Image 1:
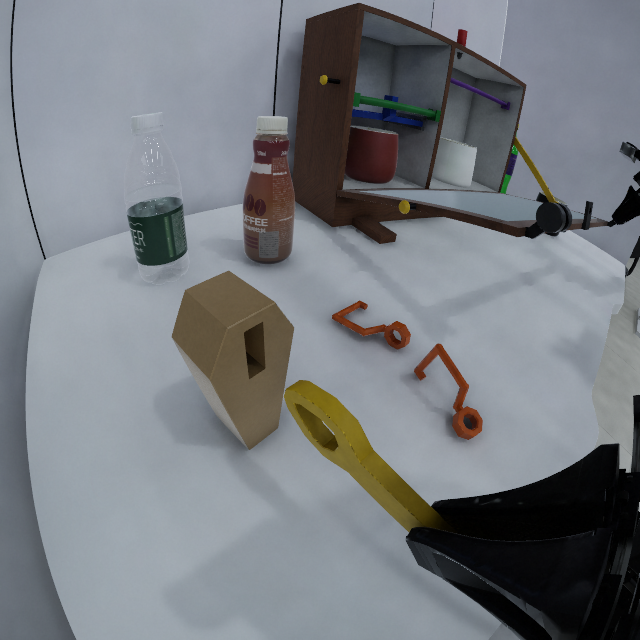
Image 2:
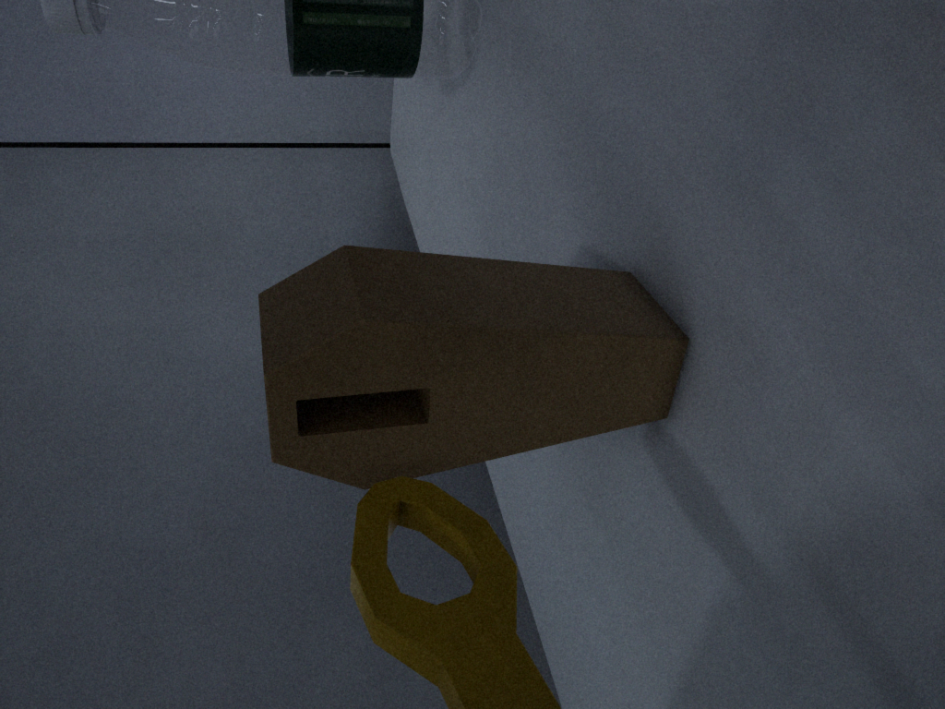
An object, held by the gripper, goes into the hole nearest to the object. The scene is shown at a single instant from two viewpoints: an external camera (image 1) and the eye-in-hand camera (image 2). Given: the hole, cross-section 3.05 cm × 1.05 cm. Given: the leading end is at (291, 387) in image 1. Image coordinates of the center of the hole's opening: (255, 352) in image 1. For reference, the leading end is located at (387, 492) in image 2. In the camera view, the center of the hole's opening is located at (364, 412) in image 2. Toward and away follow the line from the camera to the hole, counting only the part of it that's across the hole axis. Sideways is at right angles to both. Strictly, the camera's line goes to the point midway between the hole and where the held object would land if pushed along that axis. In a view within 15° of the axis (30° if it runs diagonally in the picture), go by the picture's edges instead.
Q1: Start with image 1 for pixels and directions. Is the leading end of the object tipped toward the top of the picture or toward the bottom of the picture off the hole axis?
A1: Up
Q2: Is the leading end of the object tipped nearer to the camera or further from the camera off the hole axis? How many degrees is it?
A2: Nearer, 9 degrees
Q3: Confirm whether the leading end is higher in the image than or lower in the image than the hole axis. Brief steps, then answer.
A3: Leading end at (291, 387), hole at (255, 352)
Gap along the axis ≈ 25.0 mm
Pushed straight in, it lands at (253, 355)
Its miss has a component of 4.0 px toward the bottom of the picture
Scale that way ≈ 2.21 px/mm
Offset = 4.0 / 2.21 = 1.8 mm
Answer: Lower
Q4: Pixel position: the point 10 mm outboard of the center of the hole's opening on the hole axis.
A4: (270, 364)
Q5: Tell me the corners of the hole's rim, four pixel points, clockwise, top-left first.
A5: (243, 332), (263, 321), (265, 368), (249, 379)
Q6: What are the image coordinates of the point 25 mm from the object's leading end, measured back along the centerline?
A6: (332, 432)
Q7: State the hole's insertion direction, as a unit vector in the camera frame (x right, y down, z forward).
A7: [-0.74, -0.48, 0.48]
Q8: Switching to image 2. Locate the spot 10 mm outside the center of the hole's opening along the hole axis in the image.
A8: (371, 440)
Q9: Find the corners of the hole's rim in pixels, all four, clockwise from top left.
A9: (296, 400), (430, 387), (428, 423), (298, 436)
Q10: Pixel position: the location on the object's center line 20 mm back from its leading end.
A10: (426, 565)
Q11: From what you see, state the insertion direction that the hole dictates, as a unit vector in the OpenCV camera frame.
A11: [-0.25, -0.56, 0.79]
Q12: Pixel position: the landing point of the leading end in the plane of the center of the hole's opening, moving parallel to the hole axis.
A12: (369, 416)
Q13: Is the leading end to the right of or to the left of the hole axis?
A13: Right
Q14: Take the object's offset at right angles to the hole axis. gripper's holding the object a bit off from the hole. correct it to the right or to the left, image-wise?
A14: to the left
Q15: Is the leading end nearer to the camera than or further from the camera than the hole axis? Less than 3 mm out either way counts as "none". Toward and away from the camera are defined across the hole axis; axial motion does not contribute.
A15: none
